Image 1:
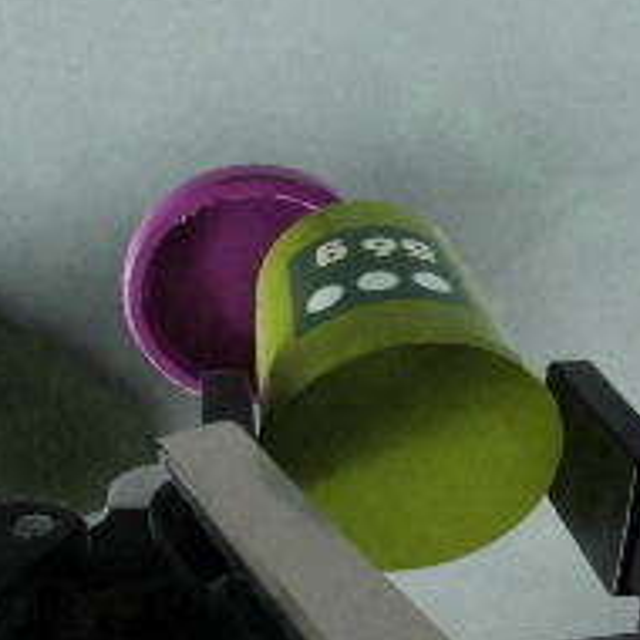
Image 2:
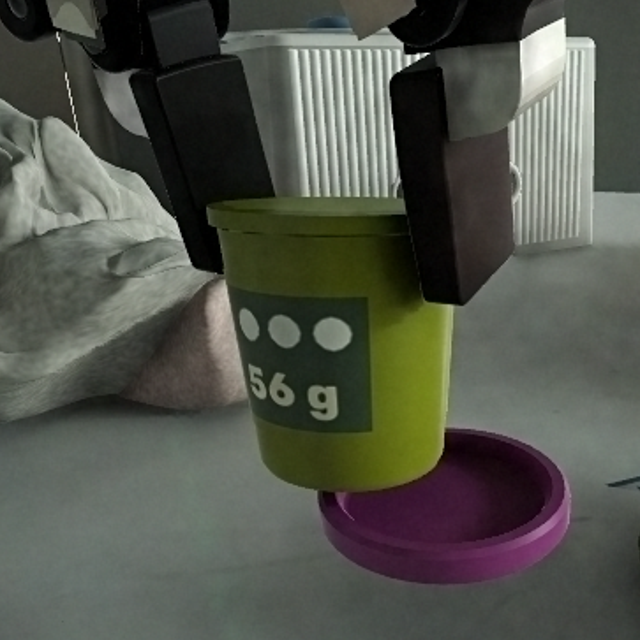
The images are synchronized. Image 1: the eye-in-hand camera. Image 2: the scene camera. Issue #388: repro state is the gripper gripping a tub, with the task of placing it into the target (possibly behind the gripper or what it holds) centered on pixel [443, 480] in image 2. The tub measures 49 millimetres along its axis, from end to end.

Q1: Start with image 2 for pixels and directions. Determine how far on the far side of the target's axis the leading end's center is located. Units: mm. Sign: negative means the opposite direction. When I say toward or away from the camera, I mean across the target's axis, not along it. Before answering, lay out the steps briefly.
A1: Image 2: leading end at (353, 453), target at (443, 480)
Image 1: leading end at (357, 284), target at (256, 299)
Let g be the gap along the axis, d the offset away from image 2's camera, and s the offset to the right in image 2
s ≈ -18.0 mm
In image 2 it looks 5.7 mm out along the axis: 0.87 g + 0.5 d + 0.04 s = 5.7
In image 1 it looks 18.7 mm across the axis (right is positive): 0.51 d - 0.86 s = 18.7
Solving: g = 3.8 mm, d = 6.3 mm
Answer: 6.3

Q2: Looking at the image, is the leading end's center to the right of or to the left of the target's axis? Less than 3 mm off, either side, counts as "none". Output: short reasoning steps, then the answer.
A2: Leading end at (353, 453), target at (443, 480)
Gap along the axis ≈ 3.7 mm
Pushed straight in, it lands at (354, 469)
Its miss has a component of 88.5 px left
Scale that way ≈ 4.92 px/mm
Offset = 88.5 / 4.92 = 18.0 mm
Answer: left

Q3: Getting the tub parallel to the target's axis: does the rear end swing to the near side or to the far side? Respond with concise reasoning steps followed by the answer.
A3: Leading end at (353, 453)
30 mm back along its center line: (349, 309)
If it were straight, that would be at (343, 312)
The difference has a component of 3.5 px to the far side
At about 1.52 px/mm, that's 3.5 / 1.52 = 2.3 mm
Its rear end leans asin(2.3 / 30) = 4° that way, so its leading end points to the near side
Answer: near side

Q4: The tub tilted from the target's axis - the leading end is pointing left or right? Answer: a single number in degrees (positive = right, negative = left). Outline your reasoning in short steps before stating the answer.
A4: Leading end at (353, 453)
30 mm back along its center line: (349, 309)
If it were straight, that would be at (343, 312)
The difference has a component of 5.1 px right
At about 5.29 px/mm, that's 5.1 / 5.29 = 1.0 mm
Its rear end leans asin(1.0 / 30) = 2° that way, so its leading end points left
Answer: -2
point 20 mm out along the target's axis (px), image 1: (260, 356)
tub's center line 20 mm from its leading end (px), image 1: (372, 349)
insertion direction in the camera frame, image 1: [-0.07, -0.47, 0.88]
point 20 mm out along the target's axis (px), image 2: (442, 388)
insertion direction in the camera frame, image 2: [0.02, 0.91, 0.40]
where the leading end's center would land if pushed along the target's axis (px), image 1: (355, 274)
